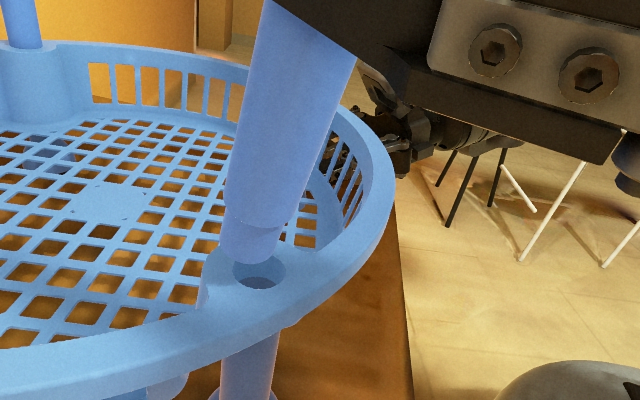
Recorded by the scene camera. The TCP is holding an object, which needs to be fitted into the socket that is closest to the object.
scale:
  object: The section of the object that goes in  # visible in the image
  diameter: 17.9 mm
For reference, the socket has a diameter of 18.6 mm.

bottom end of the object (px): (247, 242)
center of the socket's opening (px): (259, 269)
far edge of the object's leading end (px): (250, 221)
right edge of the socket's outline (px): (285, 271)
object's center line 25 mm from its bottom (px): (264, 187)
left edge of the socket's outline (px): (232, 267)
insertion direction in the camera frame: [-0.17, 0.84, 0.52]
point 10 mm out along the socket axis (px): (261, 247)
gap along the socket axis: 16.6 mm
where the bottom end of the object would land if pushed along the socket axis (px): (243, 281)
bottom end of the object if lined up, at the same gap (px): (263, 232)

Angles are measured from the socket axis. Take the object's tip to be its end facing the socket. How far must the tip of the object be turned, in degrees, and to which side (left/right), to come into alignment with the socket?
8 degrees, right

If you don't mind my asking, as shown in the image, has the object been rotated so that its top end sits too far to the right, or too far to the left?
Its top end sits 8° too far to the right.

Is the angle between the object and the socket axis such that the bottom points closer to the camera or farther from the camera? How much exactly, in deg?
13 degrees farther

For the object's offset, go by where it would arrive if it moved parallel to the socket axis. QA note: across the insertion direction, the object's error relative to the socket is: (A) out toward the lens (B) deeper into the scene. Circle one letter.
A
